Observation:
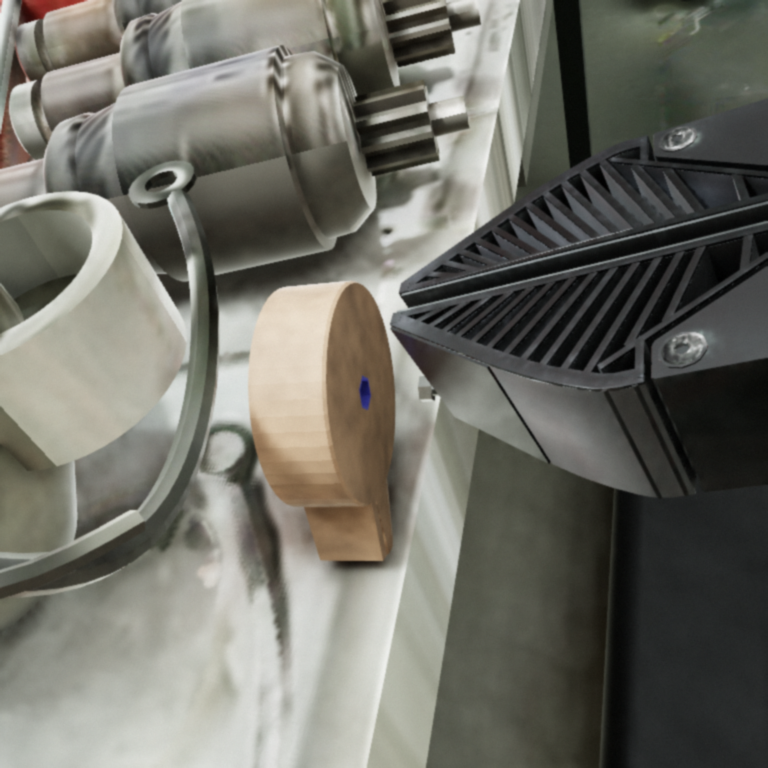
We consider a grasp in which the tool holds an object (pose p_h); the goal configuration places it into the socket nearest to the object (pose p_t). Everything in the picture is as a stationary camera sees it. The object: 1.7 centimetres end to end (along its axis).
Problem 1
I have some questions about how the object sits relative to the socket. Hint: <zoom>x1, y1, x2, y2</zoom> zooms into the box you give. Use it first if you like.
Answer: <zoom>320, 330, 430, 440</zoom>
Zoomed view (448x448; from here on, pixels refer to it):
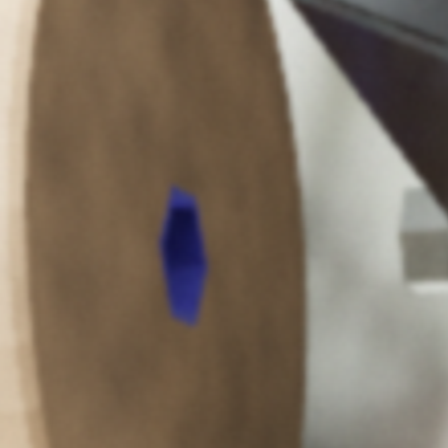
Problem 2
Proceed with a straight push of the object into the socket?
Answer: Yes. It's lined up and straight, so guide it straight in.
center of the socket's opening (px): (183,256)
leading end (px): (411,240)
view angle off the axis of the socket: 72°
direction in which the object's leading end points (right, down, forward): [-0.96, 0.04, 0.27]
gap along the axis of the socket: 11 mm
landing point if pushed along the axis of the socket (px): (184,252)
